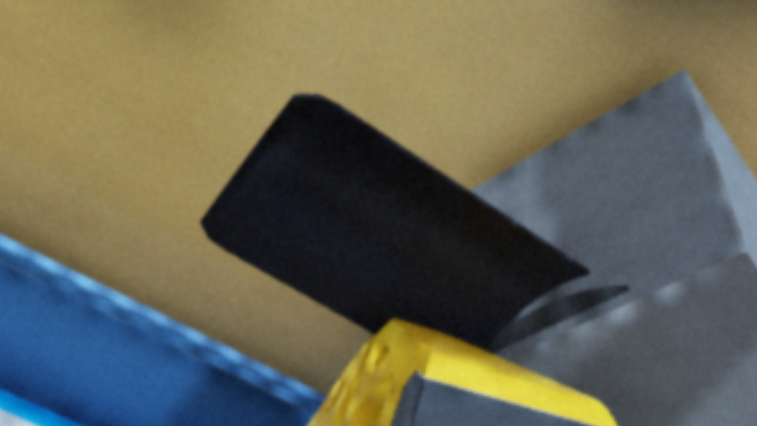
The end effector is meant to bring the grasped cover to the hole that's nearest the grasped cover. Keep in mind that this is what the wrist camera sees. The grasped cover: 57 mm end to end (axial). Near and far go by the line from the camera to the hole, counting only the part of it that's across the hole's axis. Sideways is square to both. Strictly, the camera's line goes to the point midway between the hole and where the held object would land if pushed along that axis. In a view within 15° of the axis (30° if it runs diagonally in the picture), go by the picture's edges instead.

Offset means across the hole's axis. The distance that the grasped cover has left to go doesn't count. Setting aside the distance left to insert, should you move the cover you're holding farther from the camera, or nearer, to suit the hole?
Farther
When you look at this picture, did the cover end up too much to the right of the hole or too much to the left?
left
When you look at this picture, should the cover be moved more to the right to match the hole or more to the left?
right
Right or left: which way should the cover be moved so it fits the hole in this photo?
right
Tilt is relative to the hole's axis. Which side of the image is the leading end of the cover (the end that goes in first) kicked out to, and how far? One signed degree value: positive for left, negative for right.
-16.8°
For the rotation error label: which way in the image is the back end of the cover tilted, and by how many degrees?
Left, 16.8°
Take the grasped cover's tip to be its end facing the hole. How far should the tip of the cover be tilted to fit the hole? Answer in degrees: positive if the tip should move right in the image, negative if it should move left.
-16.8°
